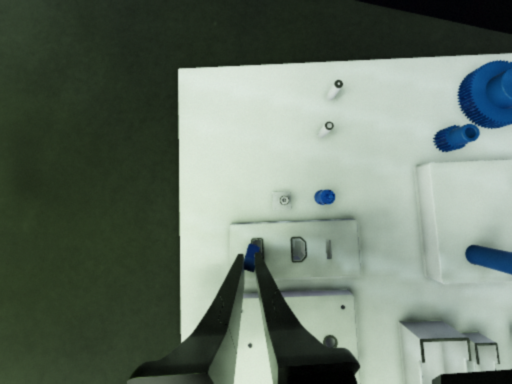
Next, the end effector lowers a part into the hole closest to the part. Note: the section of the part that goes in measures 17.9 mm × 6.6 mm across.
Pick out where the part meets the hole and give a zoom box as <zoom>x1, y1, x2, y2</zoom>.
<zoom>210, 200, 310, 300</zoom>
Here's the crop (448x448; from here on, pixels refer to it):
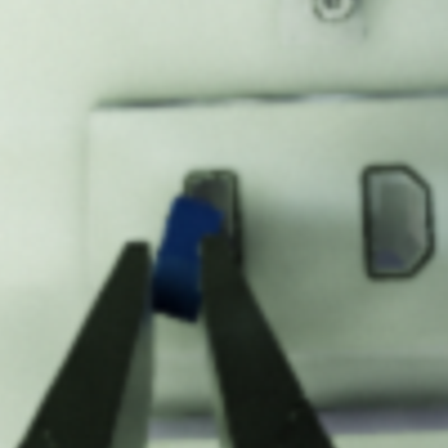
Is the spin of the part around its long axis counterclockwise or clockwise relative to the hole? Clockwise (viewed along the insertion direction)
clockwise
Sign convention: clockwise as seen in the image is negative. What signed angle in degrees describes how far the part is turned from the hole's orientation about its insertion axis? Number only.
-19.4
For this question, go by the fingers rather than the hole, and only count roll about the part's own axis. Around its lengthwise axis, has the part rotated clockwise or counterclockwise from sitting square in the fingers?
clockwise
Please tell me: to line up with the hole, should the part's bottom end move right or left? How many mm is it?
right, 5.5 mm
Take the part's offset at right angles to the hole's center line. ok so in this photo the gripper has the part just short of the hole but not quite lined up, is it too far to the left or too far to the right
too far to the left
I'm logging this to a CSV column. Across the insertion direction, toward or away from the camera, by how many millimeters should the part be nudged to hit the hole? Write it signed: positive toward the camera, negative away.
2.5
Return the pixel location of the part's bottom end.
[184, 240]
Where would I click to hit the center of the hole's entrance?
[212, 229]
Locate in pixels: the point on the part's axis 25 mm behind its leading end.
[178, 286]
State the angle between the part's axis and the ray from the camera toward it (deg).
16.7°
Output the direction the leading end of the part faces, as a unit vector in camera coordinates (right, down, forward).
[0.01, 0.07, 1.00]
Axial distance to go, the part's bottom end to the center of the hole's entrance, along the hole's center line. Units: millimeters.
Can't tell exactly at this size: roughly 0 to 9 mm. A closer look would settle it.
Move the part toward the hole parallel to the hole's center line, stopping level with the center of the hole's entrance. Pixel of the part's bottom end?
[184, 239]
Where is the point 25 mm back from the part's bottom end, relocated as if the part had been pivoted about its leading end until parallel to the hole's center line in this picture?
[178, 287]
